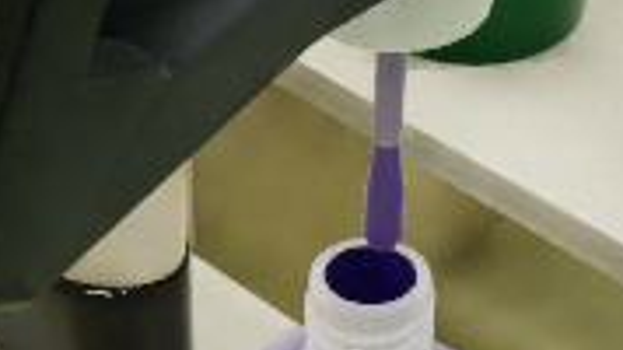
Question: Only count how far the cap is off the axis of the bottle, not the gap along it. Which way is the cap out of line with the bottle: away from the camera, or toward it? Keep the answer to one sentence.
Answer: It is out of line away from the camera.
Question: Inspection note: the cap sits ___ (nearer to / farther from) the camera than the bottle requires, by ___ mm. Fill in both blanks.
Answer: Farther from, 1 mm
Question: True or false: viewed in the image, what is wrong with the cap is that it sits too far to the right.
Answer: True
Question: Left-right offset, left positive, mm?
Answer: -1 mm
